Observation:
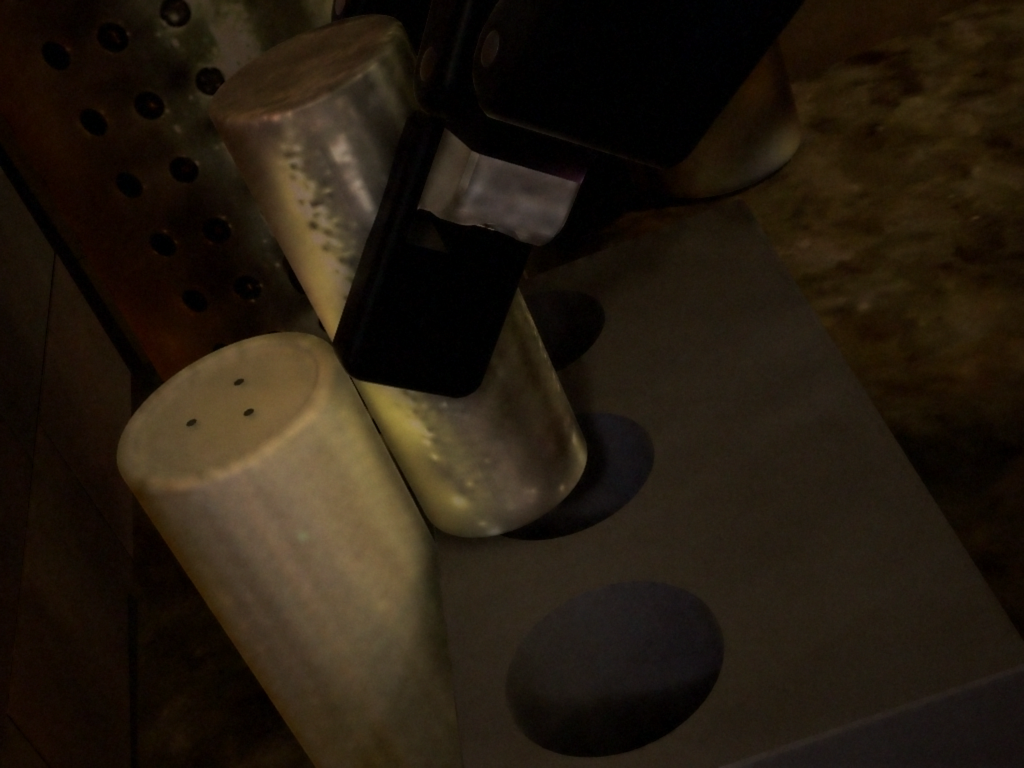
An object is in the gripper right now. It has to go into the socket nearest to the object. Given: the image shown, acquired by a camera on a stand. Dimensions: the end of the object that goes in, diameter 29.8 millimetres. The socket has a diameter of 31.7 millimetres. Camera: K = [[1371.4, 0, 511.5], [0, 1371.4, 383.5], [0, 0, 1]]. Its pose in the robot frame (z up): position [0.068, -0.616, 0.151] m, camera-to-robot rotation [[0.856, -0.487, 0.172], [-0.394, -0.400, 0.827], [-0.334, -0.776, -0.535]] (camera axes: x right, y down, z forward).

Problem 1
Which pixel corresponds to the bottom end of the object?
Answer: [505, 477]
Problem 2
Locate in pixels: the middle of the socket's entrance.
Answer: [562, 473]
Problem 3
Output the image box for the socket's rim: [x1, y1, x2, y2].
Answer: [473, 412, 654, 540]
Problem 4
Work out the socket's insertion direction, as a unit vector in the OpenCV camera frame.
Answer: [0.33, 0.78, 0.53]
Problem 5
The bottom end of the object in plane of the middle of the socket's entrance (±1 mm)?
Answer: yes
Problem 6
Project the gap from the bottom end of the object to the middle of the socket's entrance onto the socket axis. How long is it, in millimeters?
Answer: 0.8 mm
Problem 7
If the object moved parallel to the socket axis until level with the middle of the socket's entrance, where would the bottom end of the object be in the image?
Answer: [507, 480]
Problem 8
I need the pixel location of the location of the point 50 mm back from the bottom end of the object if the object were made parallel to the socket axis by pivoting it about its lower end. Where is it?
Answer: [393, 230]
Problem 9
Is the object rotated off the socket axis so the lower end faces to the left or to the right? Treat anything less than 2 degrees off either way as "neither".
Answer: neither
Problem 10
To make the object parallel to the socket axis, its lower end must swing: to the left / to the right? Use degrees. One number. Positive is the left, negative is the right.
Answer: 1
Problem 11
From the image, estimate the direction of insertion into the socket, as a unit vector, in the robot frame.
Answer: [0.00, 0.00, -1.00]
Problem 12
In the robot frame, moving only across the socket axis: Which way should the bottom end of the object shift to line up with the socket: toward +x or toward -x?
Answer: +x
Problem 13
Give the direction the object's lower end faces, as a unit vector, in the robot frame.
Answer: [0.02, 0.00, -1.00]
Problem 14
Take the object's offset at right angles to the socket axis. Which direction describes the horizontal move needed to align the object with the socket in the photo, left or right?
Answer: Right
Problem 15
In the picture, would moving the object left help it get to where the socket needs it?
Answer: No
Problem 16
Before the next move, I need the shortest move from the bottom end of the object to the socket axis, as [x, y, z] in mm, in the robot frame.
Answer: [8.0, -6.1, 0.0]
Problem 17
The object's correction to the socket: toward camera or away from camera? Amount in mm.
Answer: Toward camera, 4.4 mm.
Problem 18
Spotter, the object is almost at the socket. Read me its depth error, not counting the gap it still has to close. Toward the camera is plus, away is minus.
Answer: -4.4 mm
